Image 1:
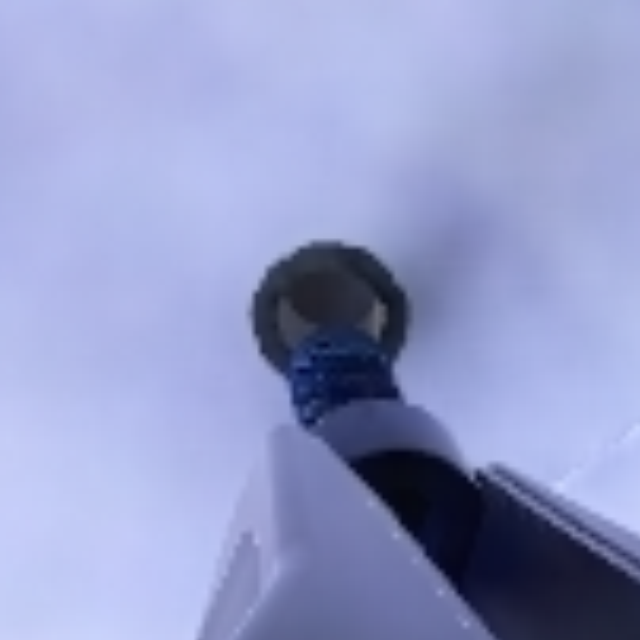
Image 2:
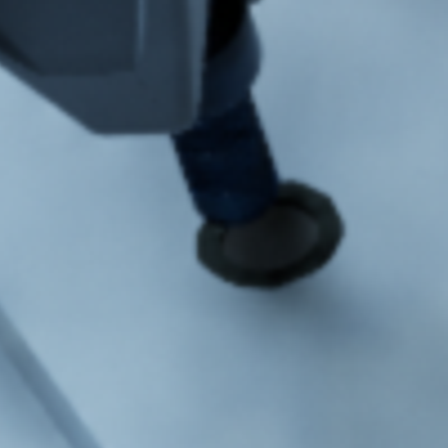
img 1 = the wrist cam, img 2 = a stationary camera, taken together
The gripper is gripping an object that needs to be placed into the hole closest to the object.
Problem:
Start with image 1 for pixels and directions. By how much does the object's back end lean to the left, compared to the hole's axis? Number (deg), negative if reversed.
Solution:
-8

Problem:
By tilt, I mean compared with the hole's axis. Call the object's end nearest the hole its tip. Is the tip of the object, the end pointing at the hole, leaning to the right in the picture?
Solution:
No

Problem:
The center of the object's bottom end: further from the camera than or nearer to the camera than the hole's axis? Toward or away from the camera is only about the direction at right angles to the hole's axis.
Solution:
further

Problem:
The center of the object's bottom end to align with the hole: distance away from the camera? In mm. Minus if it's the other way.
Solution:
-2

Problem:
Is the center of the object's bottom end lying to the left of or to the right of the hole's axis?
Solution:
right
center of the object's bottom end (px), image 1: [336, 368]
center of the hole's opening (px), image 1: [329, 320]
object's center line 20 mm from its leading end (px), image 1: [373, 481]
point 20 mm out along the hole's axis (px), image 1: [322, 418]
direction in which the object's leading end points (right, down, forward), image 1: [-0.16, -0.43, 0.89]
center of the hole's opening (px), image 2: [269, 234]
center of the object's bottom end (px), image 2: [237, 192]
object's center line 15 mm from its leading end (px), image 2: [204, 97]
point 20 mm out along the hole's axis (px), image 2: [234, 82]
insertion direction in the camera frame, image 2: [0.16, 0.70, 0.70]
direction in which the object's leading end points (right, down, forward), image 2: [0.19, 0.59, 0.79]
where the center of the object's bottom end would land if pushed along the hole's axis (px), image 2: [247, 238]
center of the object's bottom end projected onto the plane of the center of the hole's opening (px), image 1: [338, 341]
